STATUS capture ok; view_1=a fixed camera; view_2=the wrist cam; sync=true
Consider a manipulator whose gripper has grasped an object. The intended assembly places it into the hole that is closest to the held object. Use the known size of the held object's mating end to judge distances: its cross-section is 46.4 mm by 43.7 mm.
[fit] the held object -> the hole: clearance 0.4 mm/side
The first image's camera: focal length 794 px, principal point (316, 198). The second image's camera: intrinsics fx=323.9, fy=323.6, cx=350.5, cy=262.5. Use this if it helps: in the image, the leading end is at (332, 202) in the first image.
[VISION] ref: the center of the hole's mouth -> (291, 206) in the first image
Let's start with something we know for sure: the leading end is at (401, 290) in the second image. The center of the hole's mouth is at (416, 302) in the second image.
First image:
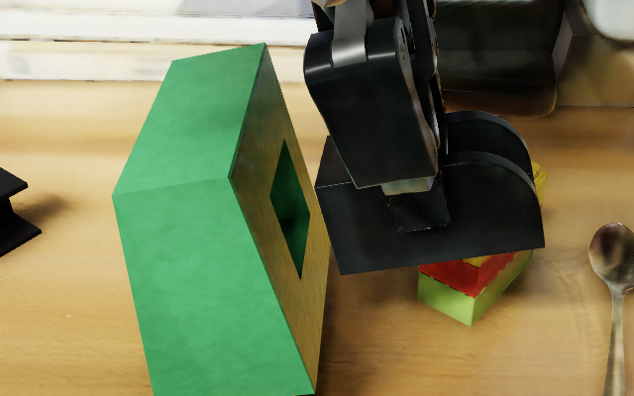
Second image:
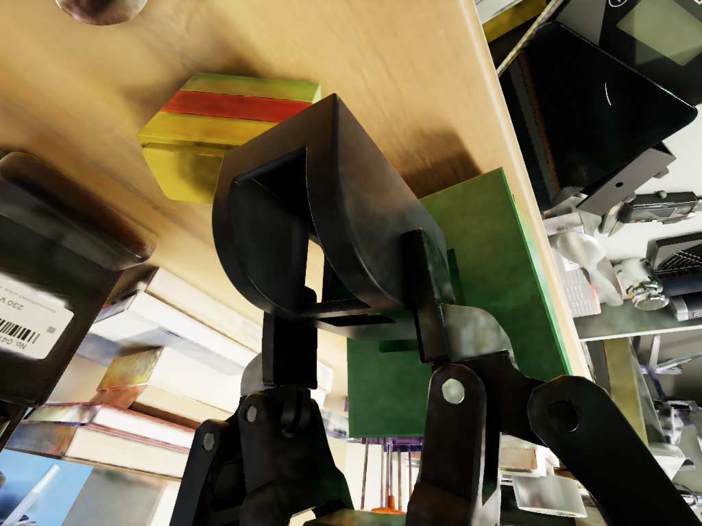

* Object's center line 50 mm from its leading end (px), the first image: (452, 185)
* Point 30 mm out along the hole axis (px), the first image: (361, 196)
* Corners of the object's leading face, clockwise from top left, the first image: (325, 129), (348, 213), (340, 277), (313, 188)
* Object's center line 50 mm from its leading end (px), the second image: (336, 242)
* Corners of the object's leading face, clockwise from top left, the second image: (359, 256), (445, 233), (458, 336), (359, 347)
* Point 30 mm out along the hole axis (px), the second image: (387, 282)
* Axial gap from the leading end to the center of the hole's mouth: 18 mm
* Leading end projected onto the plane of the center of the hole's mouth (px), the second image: (417, 302)
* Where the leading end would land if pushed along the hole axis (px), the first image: (291, 208)
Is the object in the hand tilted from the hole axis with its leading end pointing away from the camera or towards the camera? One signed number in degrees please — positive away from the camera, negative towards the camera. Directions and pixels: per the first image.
+1
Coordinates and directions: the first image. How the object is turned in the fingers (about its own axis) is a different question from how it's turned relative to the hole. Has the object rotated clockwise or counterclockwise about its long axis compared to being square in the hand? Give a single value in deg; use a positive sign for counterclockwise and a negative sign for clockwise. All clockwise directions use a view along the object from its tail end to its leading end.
-5
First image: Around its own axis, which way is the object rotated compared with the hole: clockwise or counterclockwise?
Clockwise
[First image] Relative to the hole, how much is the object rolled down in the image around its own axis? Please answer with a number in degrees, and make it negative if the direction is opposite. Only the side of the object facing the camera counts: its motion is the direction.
-3
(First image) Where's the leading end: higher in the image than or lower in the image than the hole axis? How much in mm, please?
Lower, 1 mm
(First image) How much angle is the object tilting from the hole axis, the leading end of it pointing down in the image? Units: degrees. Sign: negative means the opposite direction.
-1
